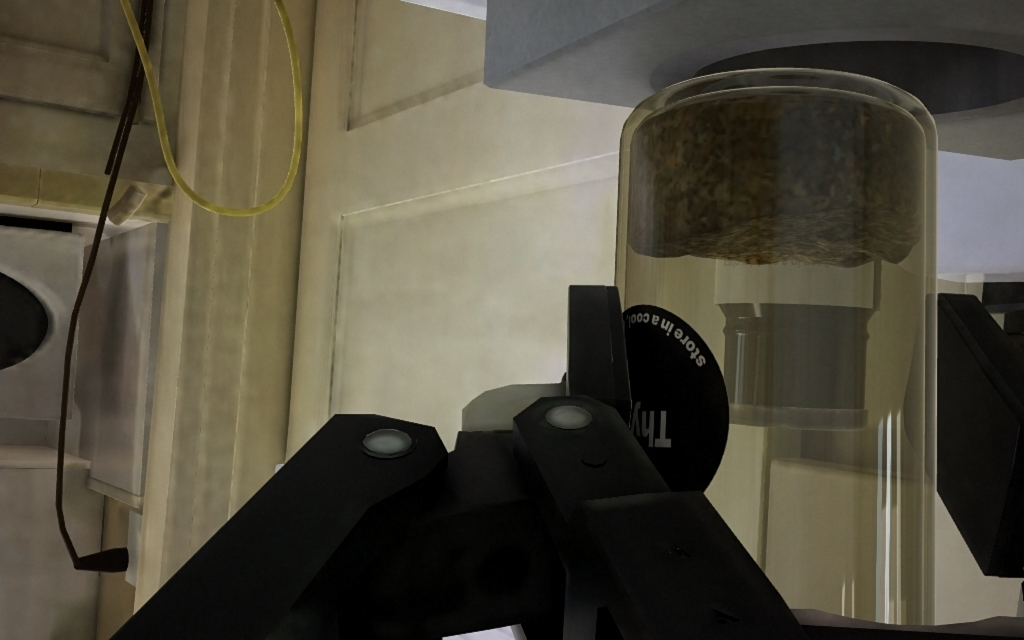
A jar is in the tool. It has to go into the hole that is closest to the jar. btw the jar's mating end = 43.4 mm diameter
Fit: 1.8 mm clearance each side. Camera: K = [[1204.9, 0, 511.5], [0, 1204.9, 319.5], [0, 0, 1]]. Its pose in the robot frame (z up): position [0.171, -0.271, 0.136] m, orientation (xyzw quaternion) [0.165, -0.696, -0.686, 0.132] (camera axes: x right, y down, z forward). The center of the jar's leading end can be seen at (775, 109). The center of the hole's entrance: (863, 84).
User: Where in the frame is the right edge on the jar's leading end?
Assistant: (924, 105)
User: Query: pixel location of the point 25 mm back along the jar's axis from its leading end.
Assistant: (771, 284)
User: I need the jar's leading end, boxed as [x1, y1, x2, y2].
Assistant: [632, 60, 925, 147]
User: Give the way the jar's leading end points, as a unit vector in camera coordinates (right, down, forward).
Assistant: [0.05, -0.99, 0.13]
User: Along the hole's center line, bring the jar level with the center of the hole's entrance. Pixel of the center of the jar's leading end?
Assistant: (776, 89)
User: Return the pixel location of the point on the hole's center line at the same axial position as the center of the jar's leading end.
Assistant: (862, 105)
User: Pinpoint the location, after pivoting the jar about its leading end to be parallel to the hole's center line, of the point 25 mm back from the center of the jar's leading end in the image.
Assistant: (768, 286)
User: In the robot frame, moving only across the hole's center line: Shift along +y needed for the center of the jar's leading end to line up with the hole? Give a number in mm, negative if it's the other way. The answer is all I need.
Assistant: -9.0
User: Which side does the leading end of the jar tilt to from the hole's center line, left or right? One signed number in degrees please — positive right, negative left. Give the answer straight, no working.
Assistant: -1.1
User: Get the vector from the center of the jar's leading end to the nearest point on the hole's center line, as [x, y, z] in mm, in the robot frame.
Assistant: [-7.8, -9.0, 0.0]
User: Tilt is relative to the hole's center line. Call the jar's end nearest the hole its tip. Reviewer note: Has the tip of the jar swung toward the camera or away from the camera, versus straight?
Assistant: The tip has swung 6.0° away from the camera.
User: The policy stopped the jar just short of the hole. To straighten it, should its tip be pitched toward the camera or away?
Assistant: Its tip should be pitched toward the camera.
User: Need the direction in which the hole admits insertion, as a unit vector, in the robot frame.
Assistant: [0.00, 0.00, -1.00]
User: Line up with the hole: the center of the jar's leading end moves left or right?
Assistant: right
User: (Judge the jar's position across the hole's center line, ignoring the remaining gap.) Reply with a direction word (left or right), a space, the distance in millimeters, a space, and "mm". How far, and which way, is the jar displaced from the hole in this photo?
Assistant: left 11.7 mm
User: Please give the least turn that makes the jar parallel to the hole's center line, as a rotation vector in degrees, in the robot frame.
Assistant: [-5, -3, 0]
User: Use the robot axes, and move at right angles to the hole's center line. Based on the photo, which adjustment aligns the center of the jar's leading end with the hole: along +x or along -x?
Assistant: -x
